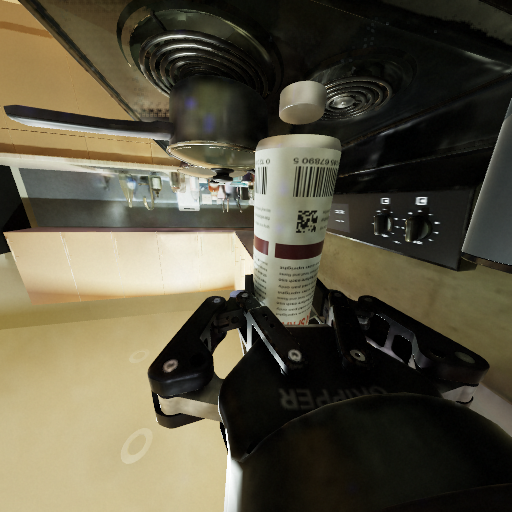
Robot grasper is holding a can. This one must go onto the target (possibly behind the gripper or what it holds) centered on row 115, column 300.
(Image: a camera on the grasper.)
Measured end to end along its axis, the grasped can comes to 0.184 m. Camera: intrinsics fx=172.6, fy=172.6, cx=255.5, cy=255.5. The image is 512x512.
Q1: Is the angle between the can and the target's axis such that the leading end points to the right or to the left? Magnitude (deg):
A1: right, 1°
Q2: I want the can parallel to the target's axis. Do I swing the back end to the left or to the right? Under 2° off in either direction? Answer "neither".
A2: neither
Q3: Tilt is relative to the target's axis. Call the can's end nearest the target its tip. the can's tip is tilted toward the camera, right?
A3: yes
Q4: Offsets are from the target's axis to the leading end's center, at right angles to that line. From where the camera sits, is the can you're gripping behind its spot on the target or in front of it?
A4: Behind
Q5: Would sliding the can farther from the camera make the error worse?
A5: Yes
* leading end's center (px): (297, 142)
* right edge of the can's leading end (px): (340, 142)
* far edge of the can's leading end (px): (297, 149)
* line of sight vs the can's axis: 81°
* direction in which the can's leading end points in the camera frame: [0.02, -0.91, -0.41]
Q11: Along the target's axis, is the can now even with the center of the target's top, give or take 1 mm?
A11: no
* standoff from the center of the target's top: 13.2 mm
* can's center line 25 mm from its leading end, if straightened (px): (293, 185)
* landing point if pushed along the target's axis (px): (299, 117)
